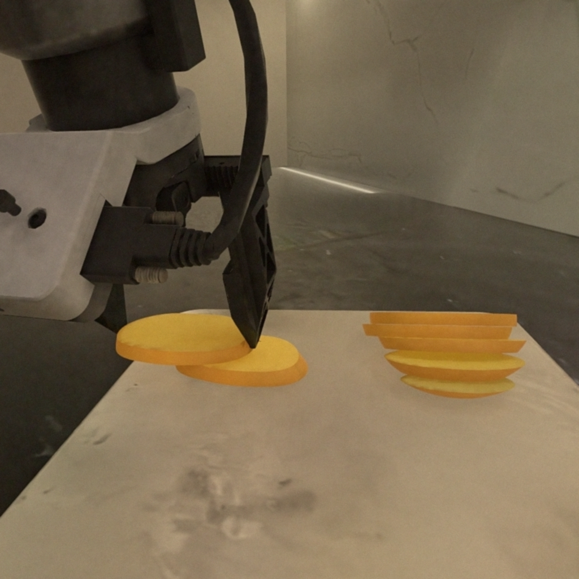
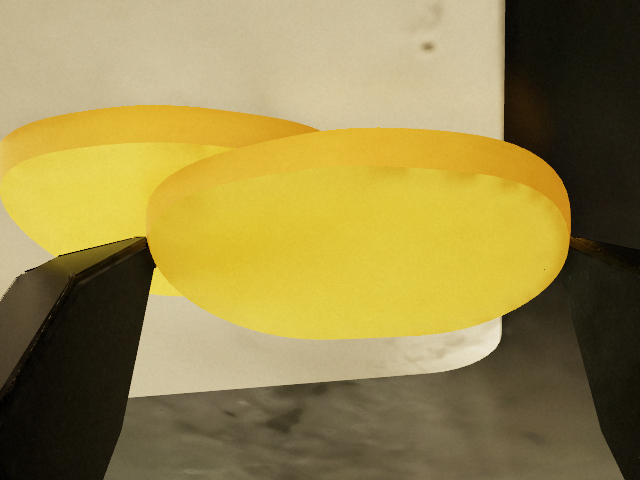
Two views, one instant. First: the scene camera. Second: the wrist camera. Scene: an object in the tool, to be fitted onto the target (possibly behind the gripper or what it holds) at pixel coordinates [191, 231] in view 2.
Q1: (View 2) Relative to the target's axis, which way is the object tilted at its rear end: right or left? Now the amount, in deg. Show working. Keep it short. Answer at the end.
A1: Leading end at [356, 240]
10 mm back along its center line: [358, 287]
If it were straight, that would be at [357, 288]
The difference has a component of 0.5 px right
At about 6.01 px/mm, that's 0.5 / 6.01 = 0.1 mm
Its rear end leans asin(0.1 / 10) = 1° that way, so its leading end points left
Answer: Right, 1°

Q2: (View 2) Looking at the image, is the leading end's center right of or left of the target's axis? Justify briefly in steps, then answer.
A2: Leading end at [356, 240], target at [191, 231]
Gap along the axis ≈ 1.1 mm
Pushed straight on, it lands at [356, 235]
Its miss has a component of 165.1 px right
Scale that way ≈ 5.7 px/mm
Offset = 165.1 / 5.7 = 29.0 mm
Answer: Right

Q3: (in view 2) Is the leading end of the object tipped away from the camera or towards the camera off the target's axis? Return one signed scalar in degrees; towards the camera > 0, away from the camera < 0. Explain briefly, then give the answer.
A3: If it were straight, the object would be seen about 53° from end-on
It's seen about 52° from end-on
Its rear end leans 53 - 52 = 1° towards the camera, so its leading end points away from the camera
Answer: -1
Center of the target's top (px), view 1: [239, 350]
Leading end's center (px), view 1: [186, 342]
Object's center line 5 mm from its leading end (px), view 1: [185, 333]
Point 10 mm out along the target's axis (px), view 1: [238, 331]
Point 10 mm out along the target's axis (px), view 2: [182, 279]
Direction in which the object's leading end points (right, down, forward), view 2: [0.00, -0.78, 0.62]
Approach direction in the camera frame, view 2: [0.02, -0.80, 0.60]
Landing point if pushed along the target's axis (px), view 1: [186, 344]

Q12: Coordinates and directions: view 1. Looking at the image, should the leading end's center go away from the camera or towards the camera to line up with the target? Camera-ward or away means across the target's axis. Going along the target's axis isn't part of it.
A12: Towards

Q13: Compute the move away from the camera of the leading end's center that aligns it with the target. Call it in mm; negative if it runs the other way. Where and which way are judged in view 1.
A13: -13.5
